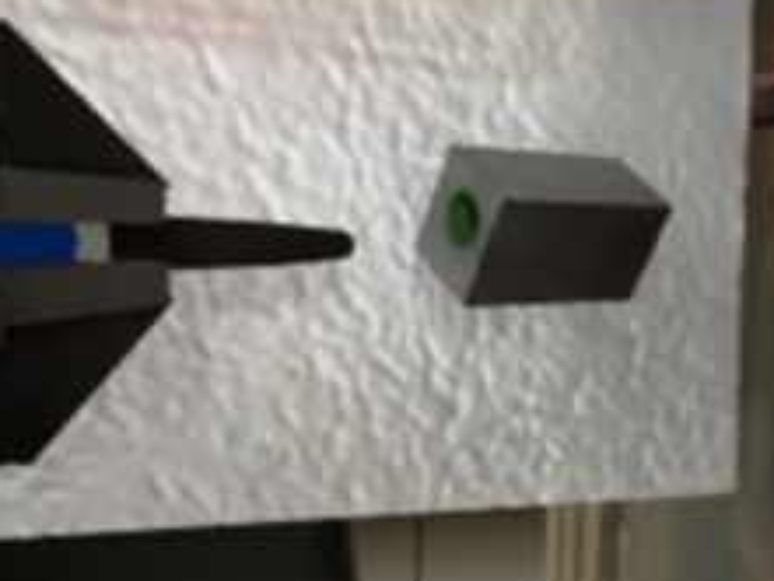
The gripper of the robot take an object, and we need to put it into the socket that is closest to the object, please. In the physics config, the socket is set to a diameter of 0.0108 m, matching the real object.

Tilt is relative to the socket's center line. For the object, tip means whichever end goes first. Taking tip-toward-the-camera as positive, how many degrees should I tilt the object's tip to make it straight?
-3 degrees
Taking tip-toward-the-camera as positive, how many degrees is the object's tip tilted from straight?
3 degrees
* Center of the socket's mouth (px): (462, 219)
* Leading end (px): (350, 244)
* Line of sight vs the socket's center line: 55°
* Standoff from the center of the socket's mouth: 24.3 mm
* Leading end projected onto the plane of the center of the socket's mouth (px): (461, 245)
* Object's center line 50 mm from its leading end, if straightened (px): (49, 243)
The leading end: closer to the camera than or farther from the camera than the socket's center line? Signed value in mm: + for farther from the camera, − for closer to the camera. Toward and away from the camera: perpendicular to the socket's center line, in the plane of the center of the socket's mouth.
0.1
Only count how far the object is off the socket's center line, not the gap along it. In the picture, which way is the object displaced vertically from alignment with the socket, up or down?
Down
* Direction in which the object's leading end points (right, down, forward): [0.76, -0.06, 0.64]
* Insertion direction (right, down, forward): [0.73, -0.06, 0.68]
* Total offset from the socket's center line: 5.0 mm
